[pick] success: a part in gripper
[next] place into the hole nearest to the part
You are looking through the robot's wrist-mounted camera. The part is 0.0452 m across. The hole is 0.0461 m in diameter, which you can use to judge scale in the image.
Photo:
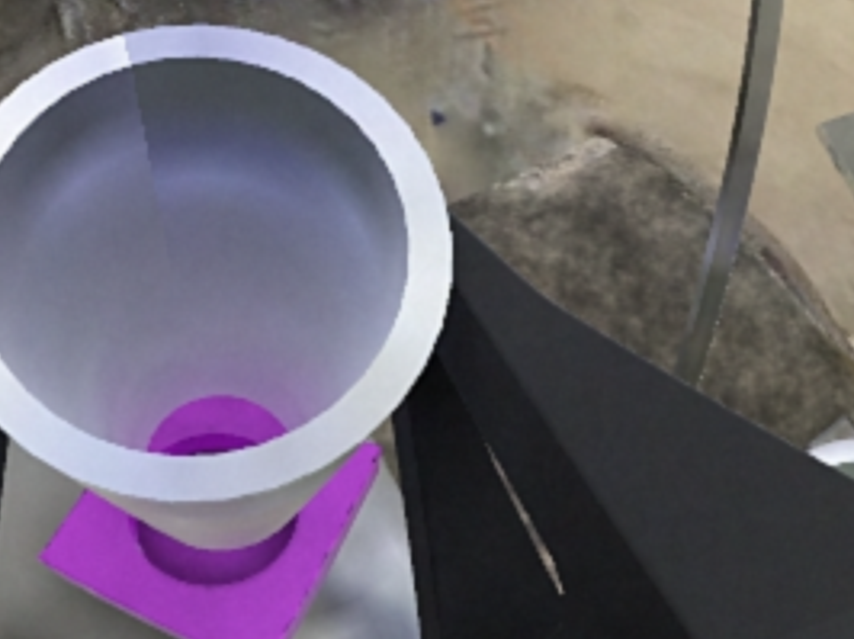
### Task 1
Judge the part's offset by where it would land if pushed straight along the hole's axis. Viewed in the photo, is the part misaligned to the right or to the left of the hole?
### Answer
Right
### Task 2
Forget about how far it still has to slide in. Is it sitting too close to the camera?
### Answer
No
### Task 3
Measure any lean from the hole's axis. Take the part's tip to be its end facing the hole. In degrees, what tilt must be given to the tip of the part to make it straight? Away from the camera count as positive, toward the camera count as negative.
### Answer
-13°
